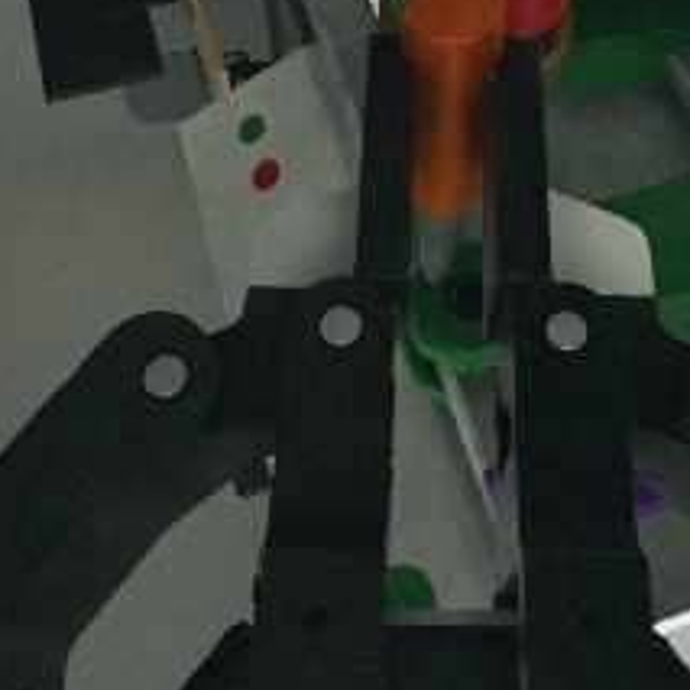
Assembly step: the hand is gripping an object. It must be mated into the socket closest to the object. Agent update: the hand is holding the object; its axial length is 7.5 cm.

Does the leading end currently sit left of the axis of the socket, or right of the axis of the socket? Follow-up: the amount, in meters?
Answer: Left, 0.0074 m

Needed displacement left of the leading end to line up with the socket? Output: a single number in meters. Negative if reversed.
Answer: -0.0074

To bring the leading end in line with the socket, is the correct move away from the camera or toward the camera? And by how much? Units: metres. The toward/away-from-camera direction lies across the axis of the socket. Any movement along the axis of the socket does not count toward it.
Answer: Toward, 0.0020 m

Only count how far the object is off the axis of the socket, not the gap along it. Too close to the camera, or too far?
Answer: Too far.

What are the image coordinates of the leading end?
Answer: (434, 275)

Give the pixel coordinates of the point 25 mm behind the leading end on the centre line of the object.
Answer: (439, 206)

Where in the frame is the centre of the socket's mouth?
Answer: (470, 296)

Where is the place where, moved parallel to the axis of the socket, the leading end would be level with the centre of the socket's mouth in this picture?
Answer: (433, 281)

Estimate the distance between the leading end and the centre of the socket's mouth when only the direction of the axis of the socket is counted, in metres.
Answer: 0.0021 m

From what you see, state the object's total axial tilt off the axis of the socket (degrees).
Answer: 1.3°
